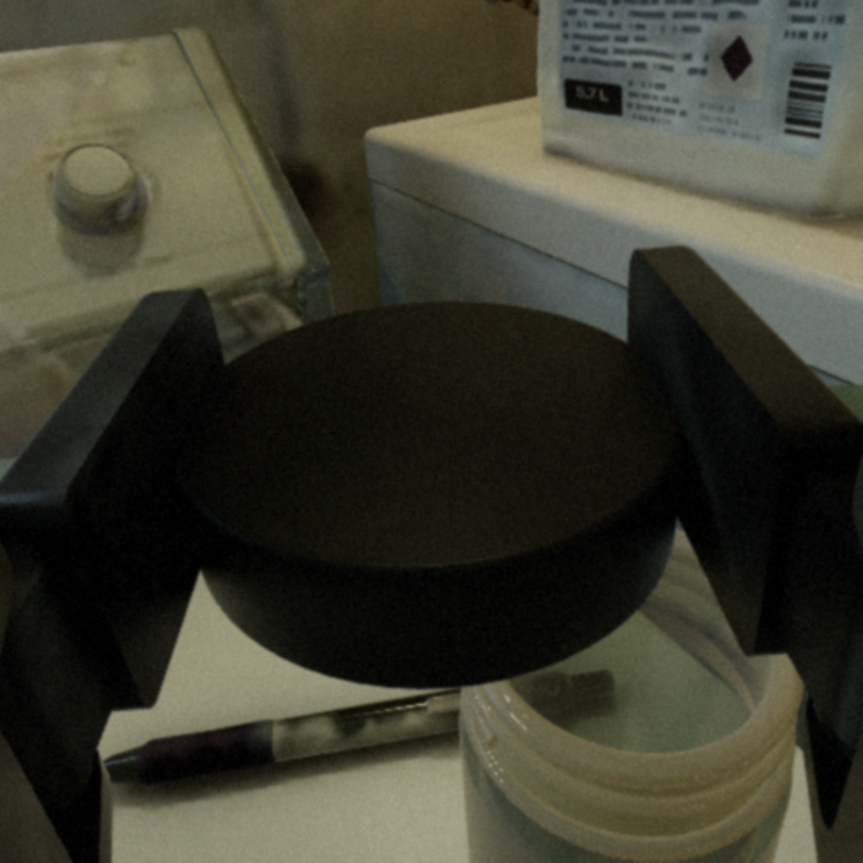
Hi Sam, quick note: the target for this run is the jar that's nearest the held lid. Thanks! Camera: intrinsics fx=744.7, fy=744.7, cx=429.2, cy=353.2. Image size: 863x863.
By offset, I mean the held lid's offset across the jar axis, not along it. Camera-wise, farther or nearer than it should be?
Nearer

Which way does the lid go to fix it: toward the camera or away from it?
Away from the camera, 8 mm.

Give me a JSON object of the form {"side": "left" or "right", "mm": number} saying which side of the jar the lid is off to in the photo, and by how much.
{"side": "left", "mm": 23}

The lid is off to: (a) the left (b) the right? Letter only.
a

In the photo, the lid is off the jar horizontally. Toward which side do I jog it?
The right side
